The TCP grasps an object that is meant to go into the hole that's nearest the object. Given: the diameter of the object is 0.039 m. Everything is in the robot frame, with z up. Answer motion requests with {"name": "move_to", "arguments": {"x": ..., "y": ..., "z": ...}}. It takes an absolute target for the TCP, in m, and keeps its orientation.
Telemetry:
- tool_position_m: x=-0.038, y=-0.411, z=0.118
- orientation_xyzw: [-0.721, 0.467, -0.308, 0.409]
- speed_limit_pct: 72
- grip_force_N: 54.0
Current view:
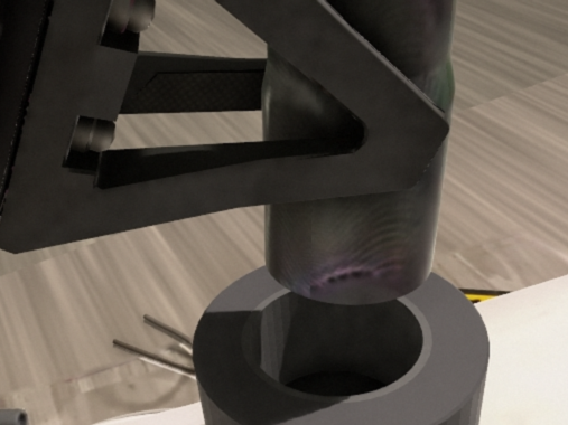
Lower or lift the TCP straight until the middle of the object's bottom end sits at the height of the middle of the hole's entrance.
{"name": "move_to", "arguments": {"x": -0.038, "y": -0.411, "z": 0.093}}
